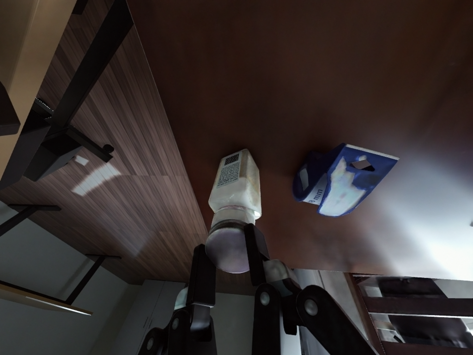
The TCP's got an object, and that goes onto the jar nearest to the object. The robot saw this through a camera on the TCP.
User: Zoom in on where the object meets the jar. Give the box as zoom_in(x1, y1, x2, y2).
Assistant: zoom_in(180, 190, 280, 290)
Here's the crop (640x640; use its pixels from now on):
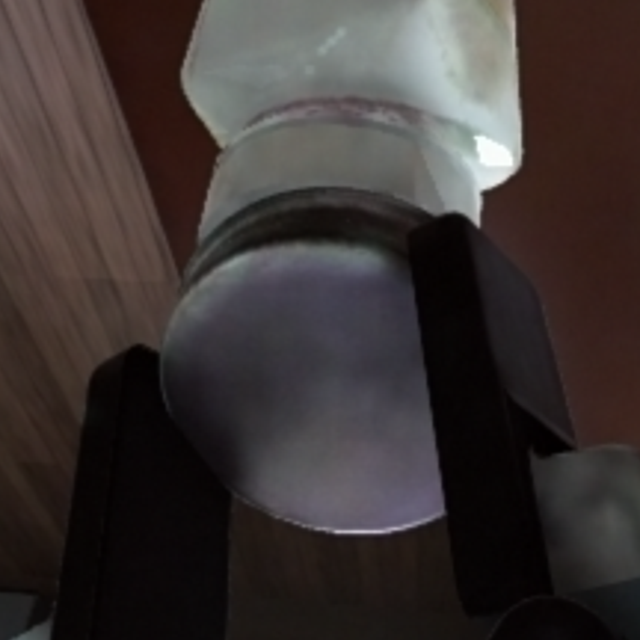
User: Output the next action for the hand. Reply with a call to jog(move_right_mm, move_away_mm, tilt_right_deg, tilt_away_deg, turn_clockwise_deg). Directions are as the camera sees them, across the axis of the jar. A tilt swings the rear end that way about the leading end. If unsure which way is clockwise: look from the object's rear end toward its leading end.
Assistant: jog(-2.1, -0.2, 6, 21, 0)
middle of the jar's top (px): (336, 266)
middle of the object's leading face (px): (345, 334)
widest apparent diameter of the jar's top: 282 px
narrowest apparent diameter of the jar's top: 154 px
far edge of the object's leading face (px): (324, 465)
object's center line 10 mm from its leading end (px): (331, 394)
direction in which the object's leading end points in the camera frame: [0.15, -0.30, 0.94]
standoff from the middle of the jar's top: 9.2 mm
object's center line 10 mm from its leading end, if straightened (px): (337, 415)
